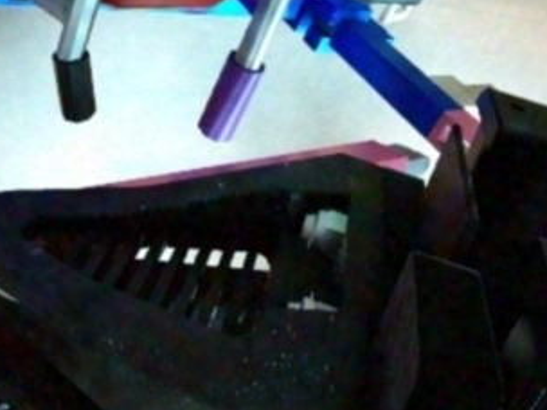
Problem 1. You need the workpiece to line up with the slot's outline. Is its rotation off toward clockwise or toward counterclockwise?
It's off toward counterclockwise.
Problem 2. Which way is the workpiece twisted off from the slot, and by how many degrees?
Counterclockwise, 23°
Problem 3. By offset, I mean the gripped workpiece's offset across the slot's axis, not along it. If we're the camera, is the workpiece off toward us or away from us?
away from us
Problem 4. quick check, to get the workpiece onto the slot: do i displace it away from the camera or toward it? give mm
toward the camera, 10.3 mm
